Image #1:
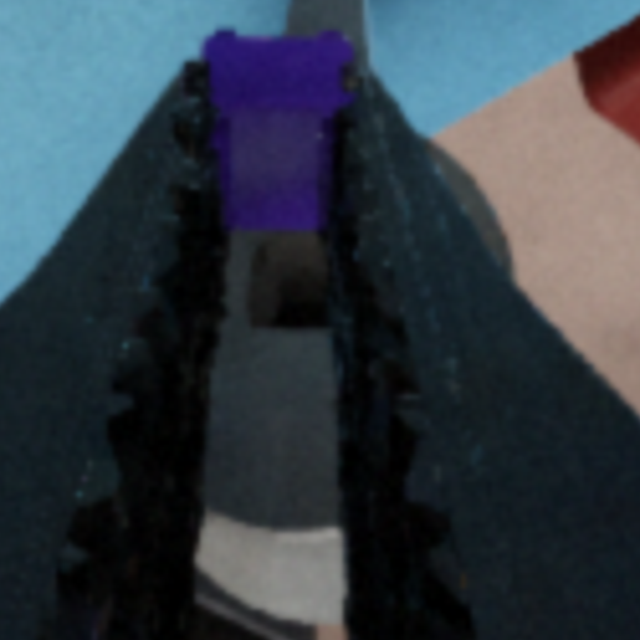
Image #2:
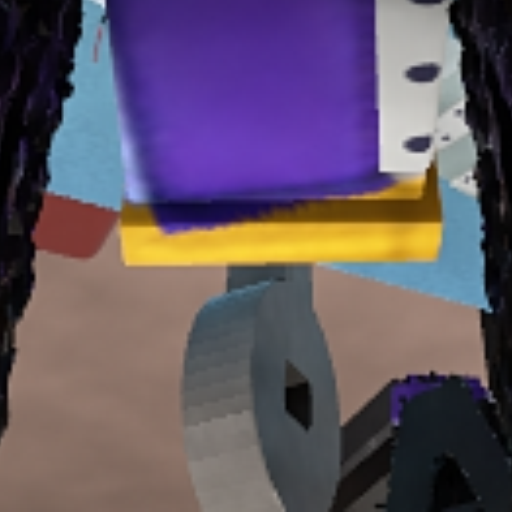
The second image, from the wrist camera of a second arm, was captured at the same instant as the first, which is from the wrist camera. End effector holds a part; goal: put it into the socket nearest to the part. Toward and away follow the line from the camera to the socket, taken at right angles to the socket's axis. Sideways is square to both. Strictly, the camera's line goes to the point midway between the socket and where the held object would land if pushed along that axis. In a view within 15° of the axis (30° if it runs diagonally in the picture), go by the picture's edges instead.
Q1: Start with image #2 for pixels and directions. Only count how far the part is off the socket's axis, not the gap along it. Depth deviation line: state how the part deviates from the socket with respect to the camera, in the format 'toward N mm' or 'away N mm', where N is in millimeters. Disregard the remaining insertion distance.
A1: toward 1.6 mm

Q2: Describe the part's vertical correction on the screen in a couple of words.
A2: Move it up

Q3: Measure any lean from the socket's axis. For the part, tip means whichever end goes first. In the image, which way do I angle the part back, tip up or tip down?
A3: Tip down
